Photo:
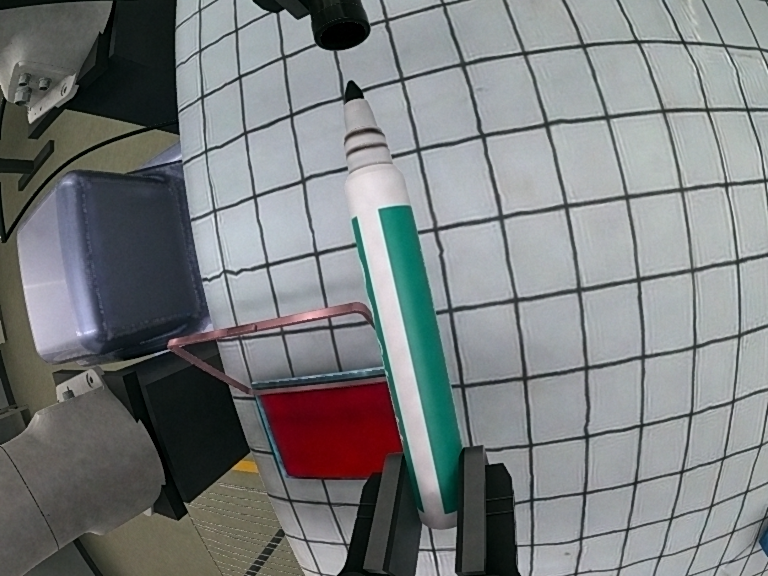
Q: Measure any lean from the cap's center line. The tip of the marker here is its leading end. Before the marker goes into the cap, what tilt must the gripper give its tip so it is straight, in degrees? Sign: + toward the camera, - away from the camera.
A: +2°
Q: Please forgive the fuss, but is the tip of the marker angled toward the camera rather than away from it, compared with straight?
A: No
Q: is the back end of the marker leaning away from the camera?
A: no
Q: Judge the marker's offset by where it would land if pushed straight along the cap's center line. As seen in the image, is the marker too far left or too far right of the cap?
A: Too far left
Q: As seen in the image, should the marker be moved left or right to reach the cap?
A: Right
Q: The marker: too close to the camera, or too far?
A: Too far
